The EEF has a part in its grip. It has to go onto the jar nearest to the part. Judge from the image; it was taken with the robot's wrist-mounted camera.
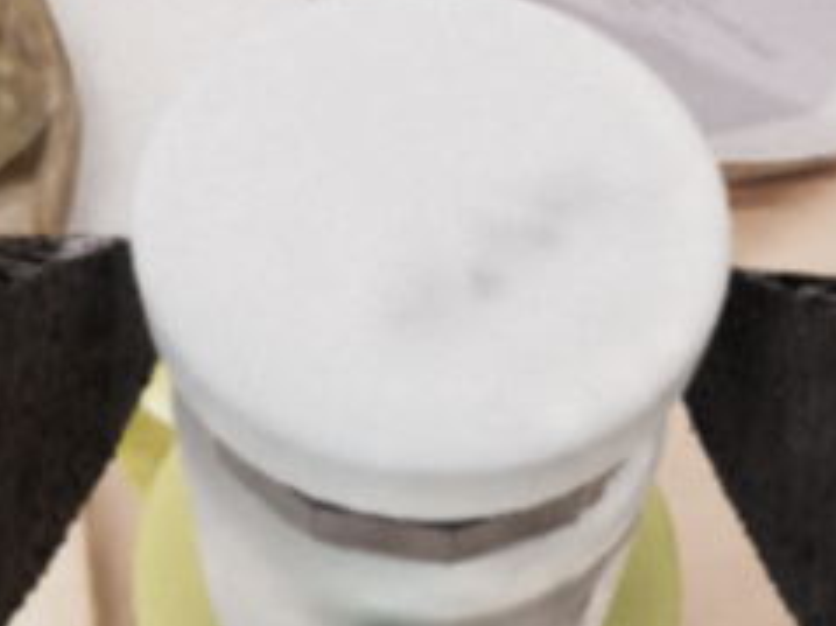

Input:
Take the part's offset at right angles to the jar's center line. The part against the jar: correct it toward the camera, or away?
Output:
toward the camera
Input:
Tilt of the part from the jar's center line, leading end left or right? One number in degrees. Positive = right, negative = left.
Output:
-1
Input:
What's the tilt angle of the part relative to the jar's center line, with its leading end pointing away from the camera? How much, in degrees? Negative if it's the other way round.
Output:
+6
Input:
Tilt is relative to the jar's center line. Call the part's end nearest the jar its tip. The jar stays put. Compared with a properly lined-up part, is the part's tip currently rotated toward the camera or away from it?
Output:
The tip is rotated 6° away from the camera.
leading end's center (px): x=426, y=247
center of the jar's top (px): x=423, y=309
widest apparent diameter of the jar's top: 478 px
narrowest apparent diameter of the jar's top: 382 px
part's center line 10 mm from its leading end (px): x=431, y=191
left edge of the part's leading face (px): x=147, y=226
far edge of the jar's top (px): x=434, y=142
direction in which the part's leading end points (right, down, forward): [-0.02, 0.61, 0.79]
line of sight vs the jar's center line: 37°
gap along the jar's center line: 9.7 mm
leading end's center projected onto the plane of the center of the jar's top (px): x=422, y=304
